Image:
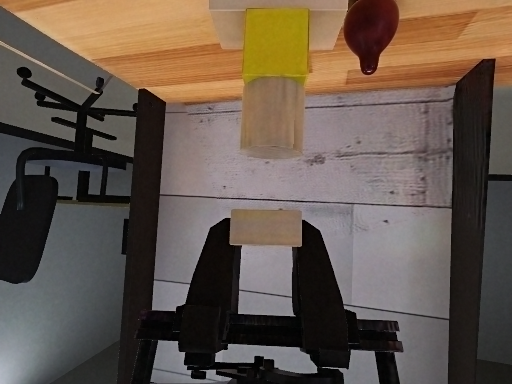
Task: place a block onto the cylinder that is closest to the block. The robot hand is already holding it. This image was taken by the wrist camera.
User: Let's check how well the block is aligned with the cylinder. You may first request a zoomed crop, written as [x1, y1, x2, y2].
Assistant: [200, 130, 350, 280]
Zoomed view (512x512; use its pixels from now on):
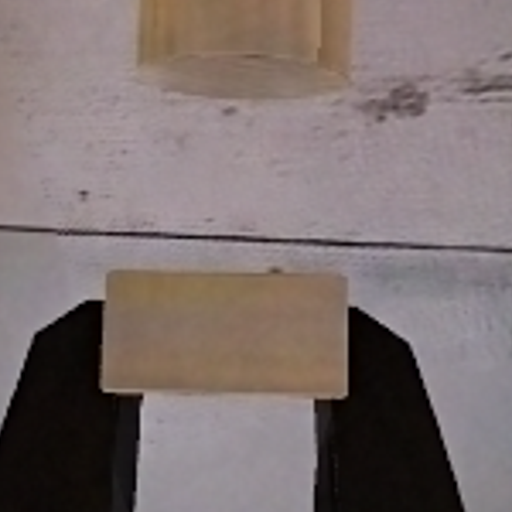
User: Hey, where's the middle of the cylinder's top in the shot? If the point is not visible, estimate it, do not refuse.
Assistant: [242, 82]
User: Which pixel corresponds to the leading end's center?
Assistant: [228, 286]
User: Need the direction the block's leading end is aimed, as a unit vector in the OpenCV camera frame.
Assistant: [0.03, -0.98, 0.20]
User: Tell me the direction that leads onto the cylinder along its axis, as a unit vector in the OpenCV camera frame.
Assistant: [0.05, -1.00, 0.05]
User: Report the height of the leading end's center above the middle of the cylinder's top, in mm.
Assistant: 27.9 mm
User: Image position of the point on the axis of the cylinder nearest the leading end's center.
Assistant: [232, 286]
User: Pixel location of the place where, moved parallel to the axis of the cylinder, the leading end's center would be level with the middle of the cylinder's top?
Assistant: [237, 84]
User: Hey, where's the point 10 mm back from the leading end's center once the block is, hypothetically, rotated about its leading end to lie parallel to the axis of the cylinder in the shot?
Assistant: [224, 359]
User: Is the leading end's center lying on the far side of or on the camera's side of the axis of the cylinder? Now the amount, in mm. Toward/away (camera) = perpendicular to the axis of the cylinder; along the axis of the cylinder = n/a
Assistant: Hard to tell from this view: probably between 3.0 mm to the camera's side and 7.0 mm to the far side. A closer look or another angle would help.
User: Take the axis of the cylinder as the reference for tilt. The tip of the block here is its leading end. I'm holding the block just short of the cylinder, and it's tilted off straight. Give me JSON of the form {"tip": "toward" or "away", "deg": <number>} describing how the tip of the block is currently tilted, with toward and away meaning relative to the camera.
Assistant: {"tip": "away", "deg": 8.5}
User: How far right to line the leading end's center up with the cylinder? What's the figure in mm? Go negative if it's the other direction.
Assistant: +0.6
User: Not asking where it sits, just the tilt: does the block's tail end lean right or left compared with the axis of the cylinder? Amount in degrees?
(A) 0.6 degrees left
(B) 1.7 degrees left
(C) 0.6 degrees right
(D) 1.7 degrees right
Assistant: D
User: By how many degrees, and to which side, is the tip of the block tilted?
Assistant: 1.7° to the left
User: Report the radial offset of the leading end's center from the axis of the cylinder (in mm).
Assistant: 2.1 mm
